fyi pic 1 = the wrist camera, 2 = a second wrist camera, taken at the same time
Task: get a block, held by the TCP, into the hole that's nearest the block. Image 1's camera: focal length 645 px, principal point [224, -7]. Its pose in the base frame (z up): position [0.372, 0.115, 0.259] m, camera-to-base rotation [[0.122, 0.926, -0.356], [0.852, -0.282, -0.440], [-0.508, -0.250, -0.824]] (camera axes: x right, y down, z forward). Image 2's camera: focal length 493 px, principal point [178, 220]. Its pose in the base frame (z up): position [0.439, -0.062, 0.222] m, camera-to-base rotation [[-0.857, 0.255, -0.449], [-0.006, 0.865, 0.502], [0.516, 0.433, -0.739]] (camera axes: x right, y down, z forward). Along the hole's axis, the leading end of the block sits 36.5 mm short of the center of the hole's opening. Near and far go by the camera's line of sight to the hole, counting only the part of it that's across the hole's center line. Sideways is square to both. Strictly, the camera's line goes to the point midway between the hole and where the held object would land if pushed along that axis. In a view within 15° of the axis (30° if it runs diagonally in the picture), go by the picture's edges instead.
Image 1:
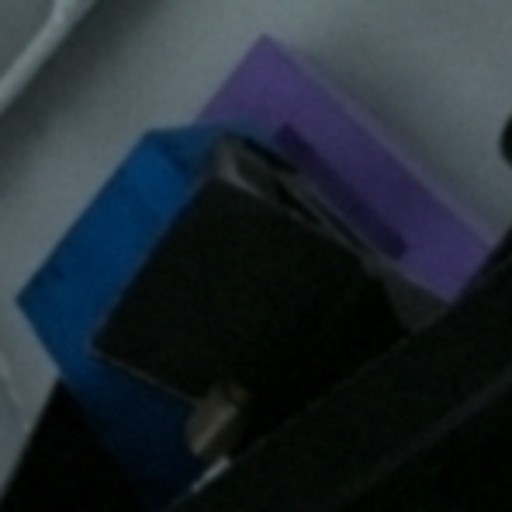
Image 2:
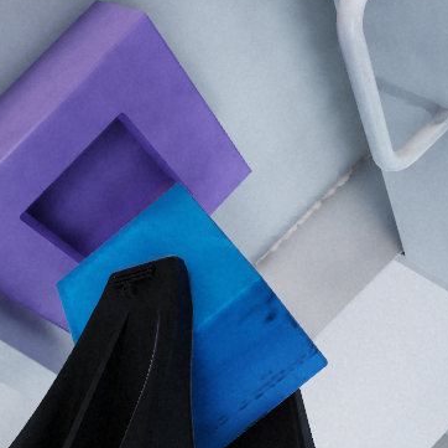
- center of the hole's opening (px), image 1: [289, 242]
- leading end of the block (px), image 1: [255, 256]
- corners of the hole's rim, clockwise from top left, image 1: [286, 120], [409, 247], [293, 378], [190, 238]
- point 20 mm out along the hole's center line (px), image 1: [259, 247]
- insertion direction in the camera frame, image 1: [0.51, 0.25, 0.82]
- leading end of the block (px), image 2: [158, 273]
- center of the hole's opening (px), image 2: [115, 205]
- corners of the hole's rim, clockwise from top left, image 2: [122, 110], [194, 195], [108, 285], [17, 217]
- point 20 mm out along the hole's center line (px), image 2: [139, 229]
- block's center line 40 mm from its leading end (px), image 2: [212, 363]
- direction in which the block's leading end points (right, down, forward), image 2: [-0.38, -0.51, 0.77]
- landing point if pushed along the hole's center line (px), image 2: [112, 224]
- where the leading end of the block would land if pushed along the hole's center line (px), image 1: [313, 245]
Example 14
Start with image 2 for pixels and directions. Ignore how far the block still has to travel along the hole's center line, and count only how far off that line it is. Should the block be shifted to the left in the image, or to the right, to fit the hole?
It should be shifted to the right.
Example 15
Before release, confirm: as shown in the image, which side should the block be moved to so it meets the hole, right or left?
Right
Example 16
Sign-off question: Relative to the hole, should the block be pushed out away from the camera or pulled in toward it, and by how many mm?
In toward the camera, 5.3 mm
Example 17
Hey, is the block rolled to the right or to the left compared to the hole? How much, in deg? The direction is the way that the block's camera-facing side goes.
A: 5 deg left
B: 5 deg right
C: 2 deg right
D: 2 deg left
C
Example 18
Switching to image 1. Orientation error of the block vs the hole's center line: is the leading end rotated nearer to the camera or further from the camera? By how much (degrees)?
further, 3 deg
